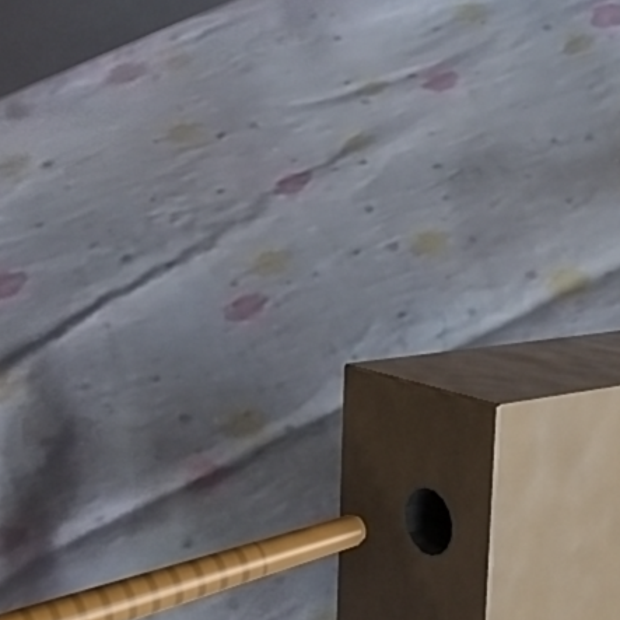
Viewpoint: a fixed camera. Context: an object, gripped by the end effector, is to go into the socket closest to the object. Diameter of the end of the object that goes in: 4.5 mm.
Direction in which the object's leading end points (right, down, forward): [0.86, -0.18, 0.48]
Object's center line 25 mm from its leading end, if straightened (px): (178, 566)
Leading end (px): (362, 527)

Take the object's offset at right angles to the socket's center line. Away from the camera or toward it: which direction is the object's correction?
Away from the camera.
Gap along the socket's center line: 14.3 mm
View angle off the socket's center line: 49°
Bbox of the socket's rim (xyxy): [405, 487, 452, 555]

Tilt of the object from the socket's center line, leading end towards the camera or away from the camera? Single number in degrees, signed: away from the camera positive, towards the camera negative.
-6

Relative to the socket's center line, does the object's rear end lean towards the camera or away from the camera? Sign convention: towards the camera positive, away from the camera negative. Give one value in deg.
-6
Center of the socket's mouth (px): (428, 521)

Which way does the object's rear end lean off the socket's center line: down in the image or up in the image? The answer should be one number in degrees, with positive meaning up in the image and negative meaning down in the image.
-4

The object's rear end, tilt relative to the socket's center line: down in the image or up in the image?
Down
